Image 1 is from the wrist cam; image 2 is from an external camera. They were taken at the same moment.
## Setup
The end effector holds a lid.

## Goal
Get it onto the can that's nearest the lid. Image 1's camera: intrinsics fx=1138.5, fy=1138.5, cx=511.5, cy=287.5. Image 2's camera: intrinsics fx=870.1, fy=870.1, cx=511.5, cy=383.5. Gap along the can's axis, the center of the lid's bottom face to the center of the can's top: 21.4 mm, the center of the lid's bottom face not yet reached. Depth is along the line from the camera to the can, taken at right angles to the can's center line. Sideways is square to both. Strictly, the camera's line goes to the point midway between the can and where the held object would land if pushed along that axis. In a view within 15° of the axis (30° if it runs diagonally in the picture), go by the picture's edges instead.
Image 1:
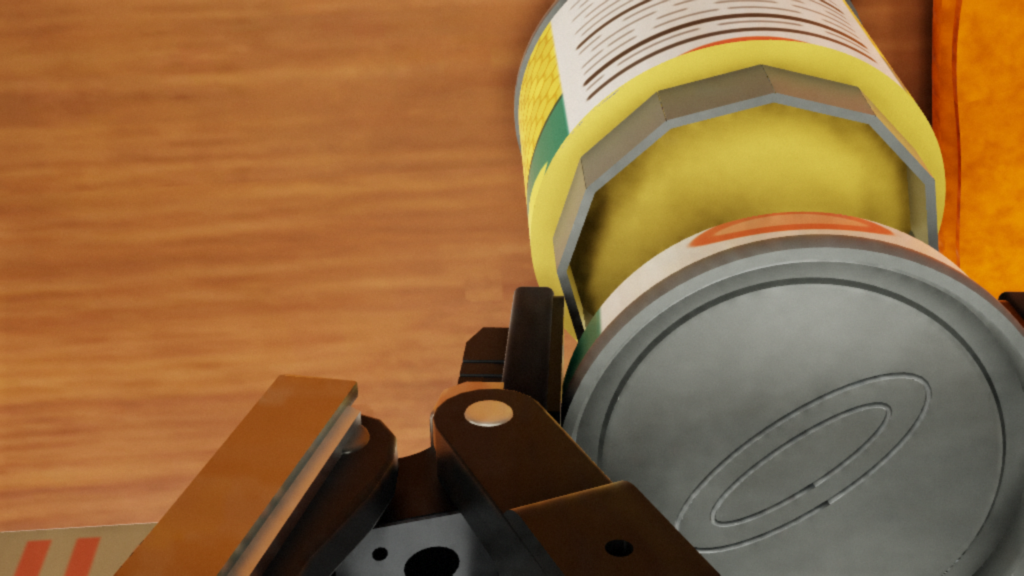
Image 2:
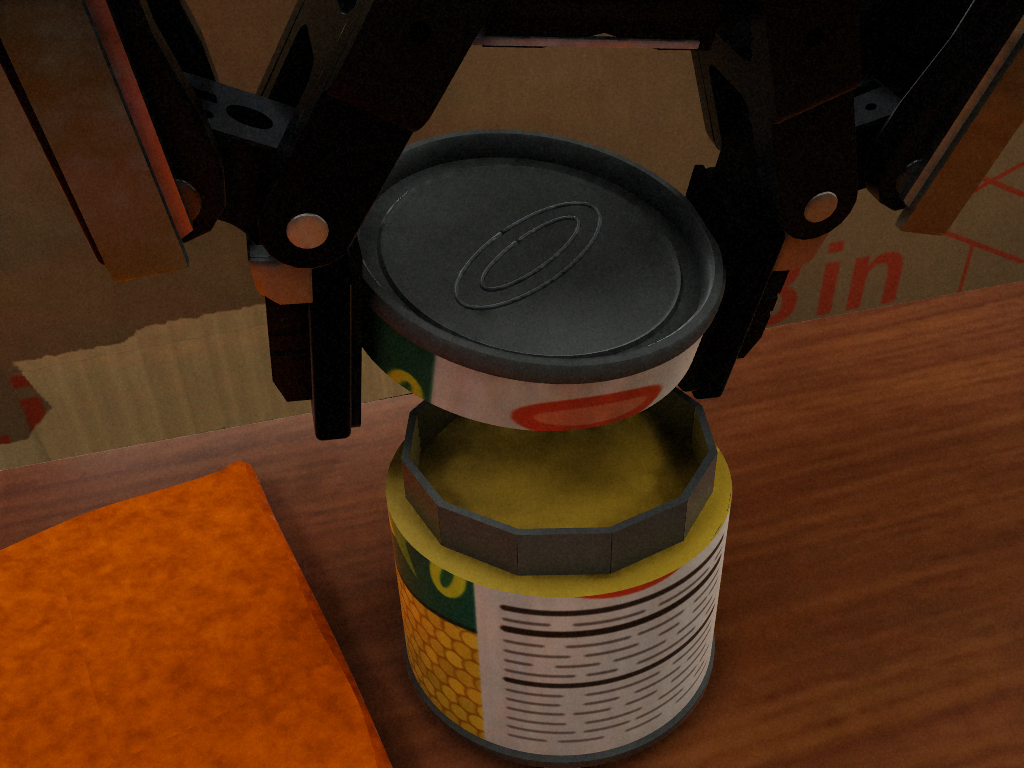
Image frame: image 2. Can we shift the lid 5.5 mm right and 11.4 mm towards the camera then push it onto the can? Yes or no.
No. Tilt the lid's back end 10° left and 14° away from the camera, pivoting on its leading end. Then make that move, and slide it straight on.
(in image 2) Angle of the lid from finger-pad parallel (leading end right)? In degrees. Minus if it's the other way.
0
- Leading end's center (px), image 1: (786, 430)
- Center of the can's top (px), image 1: (748, 266)
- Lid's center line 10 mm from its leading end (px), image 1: (799, 467)
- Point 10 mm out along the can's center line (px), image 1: (764, 308)
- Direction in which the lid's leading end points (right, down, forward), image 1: [0.06, -0.35, 0.93]
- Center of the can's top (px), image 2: (557, 431)
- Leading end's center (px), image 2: (524, 295)
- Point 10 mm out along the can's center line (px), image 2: (557, 383)
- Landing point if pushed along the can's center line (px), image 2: (526, 397)
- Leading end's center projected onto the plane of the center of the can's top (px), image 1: (753, 332)
